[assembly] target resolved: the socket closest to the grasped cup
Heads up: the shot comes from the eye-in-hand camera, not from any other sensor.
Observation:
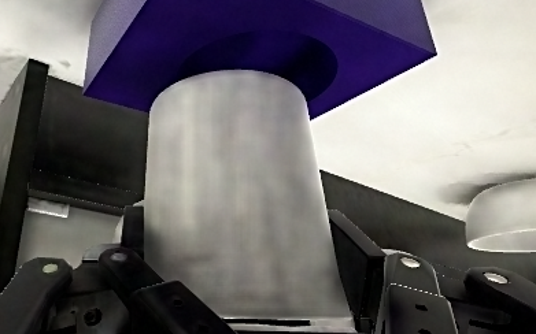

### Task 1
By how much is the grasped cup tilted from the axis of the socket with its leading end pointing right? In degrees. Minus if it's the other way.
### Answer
-1
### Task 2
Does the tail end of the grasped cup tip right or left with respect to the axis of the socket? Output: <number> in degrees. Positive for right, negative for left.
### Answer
1
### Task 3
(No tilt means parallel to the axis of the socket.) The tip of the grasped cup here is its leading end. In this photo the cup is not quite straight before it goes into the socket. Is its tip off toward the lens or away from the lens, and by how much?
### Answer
Toward the lens, 2°
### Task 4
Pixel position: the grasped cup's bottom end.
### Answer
(224, 105)
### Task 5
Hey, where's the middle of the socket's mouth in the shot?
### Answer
(252, 81)
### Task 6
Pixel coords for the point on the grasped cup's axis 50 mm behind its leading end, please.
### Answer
(231, 223)
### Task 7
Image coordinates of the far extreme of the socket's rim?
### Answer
(252, 116)
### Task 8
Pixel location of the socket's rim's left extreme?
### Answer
(176, 87)
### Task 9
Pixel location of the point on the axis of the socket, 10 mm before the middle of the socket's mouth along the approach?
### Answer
(254, 101)
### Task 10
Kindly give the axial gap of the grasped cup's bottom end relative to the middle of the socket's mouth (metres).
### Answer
0.0108 m
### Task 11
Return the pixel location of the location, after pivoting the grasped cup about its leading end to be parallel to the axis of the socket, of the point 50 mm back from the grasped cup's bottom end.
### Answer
(229, 222)
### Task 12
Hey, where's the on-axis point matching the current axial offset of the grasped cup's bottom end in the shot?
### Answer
(254, 103)
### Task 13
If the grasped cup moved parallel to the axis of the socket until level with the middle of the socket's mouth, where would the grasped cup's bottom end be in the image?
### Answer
(223, 83)
